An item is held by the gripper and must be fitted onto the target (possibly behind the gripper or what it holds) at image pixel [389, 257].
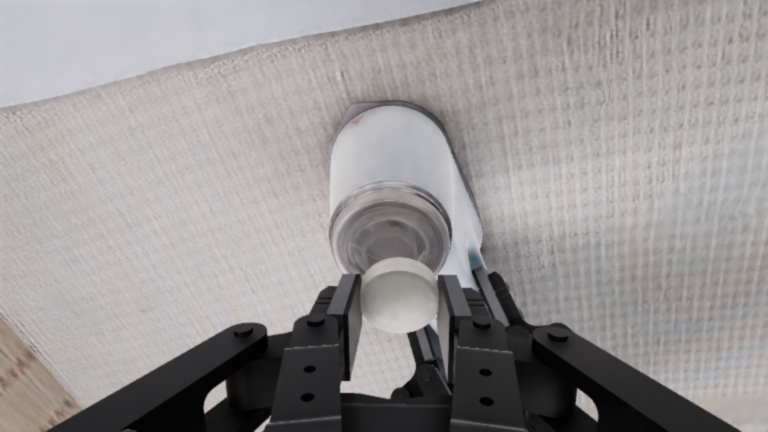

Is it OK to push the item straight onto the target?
Not yet. Move the item 4.0 mm left and 2.3 mm toward the camera. Then push it straight on.
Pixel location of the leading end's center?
[399, 289]
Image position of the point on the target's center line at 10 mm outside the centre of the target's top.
[389, 271]
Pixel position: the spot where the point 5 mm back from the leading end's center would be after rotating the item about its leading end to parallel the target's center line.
[399, 298]
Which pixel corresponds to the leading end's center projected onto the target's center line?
[388, 284]
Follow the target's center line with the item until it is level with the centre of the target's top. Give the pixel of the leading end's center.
[399, 262]
